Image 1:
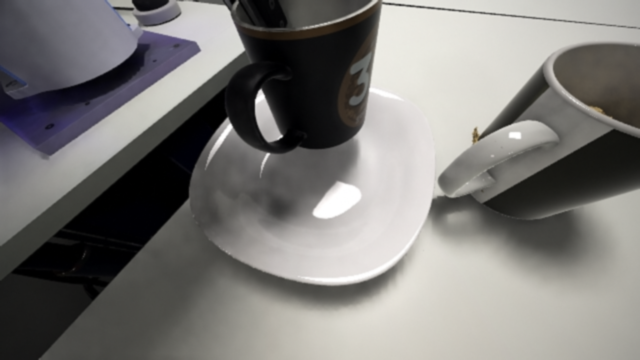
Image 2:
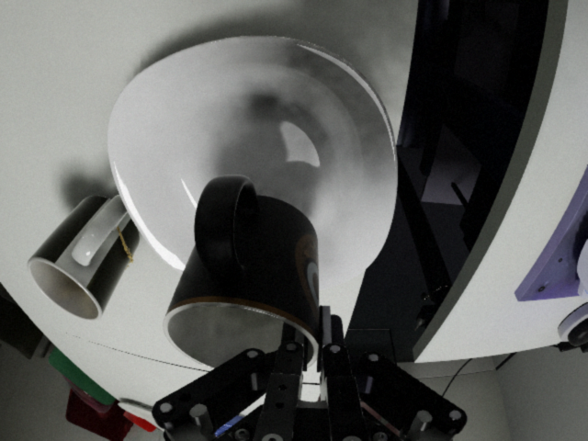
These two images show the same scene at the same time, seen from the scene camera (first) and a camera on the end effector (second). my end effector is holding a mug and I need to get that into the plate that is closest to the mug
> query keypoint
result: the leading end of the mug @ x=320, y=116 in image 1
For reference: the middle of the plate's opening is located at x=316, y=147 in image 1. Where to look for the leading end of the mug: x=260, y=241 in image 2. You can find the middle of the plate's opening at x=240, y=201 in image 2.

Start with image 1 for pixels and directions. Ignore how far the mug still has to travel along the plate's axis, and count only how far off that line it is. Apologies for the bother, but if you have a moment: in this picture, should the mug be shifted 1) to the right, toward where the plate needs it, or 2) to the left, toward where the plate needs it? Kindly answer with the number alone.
2
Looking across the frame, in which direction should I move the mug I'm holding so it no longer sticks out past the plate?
To the left.
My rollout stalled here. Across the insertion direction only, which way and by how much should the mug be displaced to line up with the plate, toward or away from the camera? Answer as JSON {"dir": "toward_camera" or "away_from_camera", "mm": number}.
{"dir": "toward_camera", "mm": 35}
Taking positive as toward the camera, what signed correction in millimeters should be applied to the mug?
+35 mm
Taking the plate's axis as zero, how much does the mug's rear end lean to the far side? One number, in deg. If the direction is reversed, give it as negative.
+1
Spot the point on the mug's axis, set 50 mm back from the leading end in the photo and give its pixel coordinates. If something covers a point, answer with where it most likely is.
x=313, y=63
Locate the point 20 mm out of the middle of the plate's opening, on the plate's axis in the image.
x=313, y=131
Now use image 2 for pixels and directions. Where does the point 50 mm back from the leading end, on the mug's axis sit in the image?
x=249, y=294
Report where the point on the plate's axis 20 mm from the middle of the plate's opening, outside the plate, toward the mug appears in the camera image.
x=233, y=218
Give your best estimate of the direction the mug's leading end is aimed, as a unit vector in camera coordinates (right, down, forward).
[0.06, -0.62, 0.78]
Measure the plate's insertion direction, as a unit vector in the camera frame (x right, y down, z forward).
[0.08, -0.62, 0.78]
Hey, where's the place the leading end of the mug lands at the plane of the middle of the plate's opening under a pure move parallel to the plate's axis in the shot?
x=260, y=238
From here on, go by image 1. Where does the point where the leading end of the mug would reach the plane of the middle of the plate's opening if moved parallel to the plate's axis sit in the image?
x=320, y=119
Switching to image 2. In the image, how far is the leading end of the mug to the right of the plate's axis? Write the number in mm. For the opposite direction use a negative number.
+22
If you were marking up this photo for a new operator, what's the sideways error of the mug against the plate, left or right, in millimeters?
Right, 22 mm
